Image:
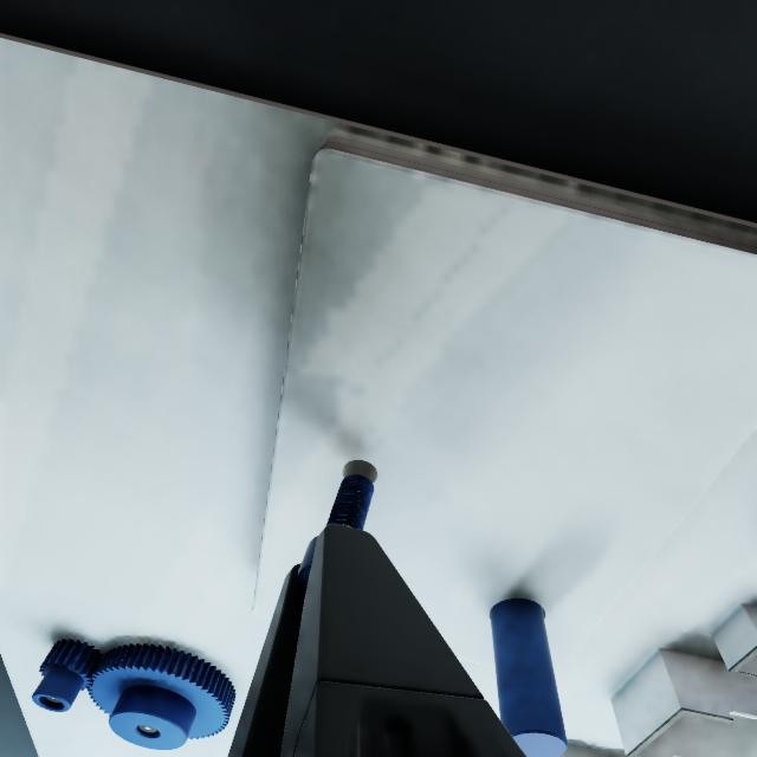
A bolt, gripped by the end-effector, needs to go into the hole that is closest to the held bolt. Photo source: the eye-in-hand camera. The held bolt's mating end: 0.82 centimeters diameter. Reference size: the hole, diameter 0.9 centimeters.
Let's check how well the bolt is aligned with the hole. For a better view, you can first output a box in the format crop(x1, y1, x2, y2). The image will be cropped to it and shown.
crop(300, 400, 430, 530)
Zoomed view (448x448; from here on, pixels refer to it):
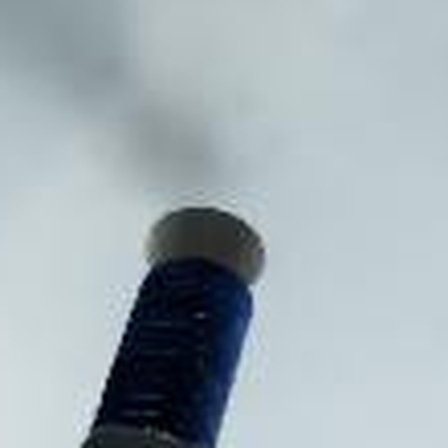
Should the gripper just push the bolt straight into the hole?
Not yet. Swing the bolt's tail end 5.6° right, pivoting on its leading end. Shift the bolt 2.4 mm away from the camera. Then push it straight in.
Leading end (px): (197, 297)
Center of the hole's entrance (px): (204, 253)
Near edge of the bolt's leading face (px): (204, 255)
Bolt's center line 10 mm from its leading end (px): (164, 402)
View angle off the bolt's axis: 45.8°
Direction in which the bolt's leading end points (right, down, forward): [0.19, -0.52, 0.83]
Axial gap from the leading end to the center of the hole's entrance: 6.8 mm
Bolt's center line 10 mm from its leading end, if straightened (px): (178, 405)
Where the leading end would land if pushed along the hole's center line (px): (209, 231)
